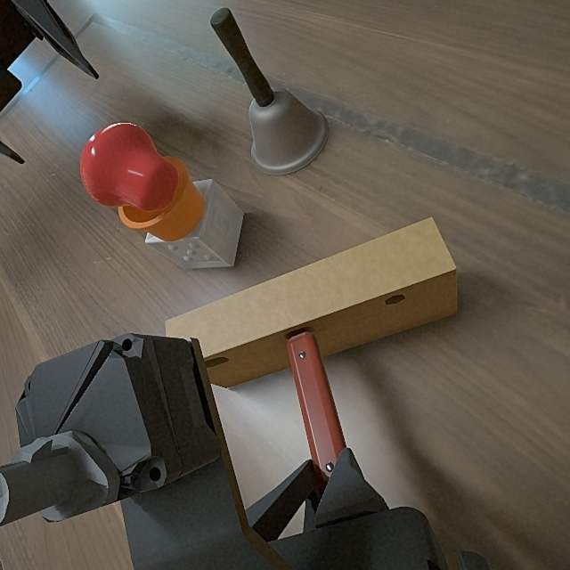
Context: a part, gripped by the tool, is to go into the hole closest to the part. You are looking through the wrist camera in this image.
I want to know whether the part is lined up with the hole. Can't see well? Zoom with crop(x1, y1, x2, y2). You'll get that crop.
crop(240, 320, 400, 480)
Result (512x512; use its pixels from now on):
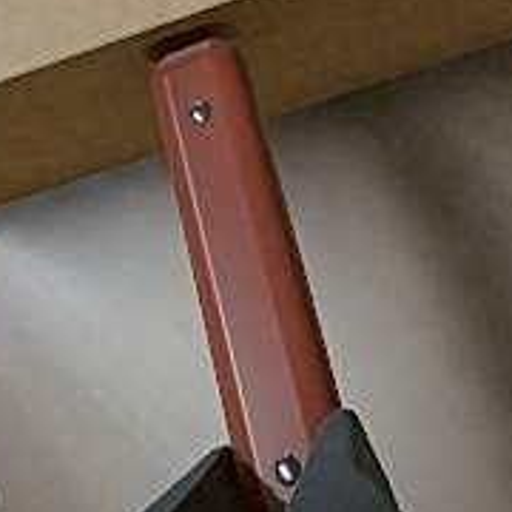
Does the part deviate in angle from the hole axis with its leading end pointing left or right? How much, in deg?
left, 1°
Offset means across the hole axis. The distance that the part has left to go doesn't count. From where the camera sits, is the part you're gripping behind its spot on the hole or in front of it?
In front
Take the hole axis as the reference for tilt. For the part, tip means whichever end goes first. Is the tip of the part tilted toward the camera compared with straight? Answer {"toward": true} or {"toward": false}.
{"toward": false}
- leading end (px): x=194, y=52
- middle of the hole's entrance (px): x=189, y=42
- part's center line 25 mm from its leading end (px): x=227, y=183
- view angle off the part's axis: 63°
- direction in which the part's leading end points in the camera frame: [-0.20, -0.80, 0.57]
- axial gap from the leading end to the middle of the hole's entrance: 4 mm
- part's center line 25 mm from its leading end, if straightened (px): x=226, y=189
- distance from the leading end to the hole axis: 4 mm
